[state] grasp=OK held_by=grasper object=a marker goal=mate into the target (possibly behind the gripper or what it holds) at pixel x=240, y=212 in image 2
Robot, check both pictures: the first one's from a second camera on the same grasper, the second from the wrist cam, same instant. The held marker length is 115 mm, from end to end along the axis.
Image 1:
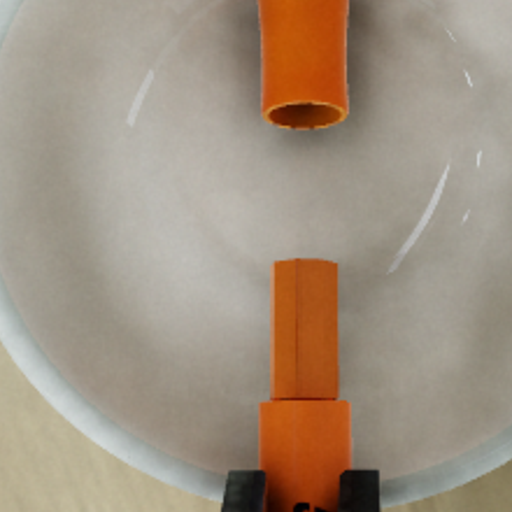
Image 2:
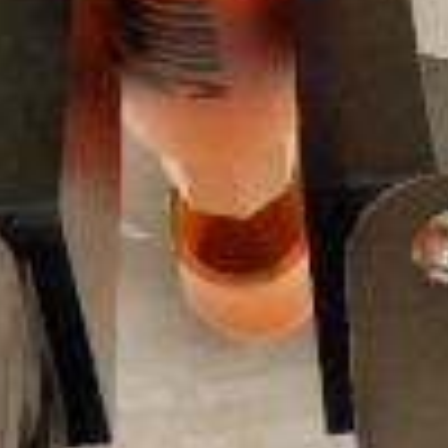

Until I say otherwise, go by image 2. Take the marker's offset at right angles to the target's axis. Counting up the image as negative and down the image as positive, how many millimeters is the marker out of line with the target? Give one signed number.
+2 mm
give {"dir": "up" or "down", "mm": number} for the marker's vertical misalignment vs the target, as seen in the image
{"dir": "down", "mm": 2}
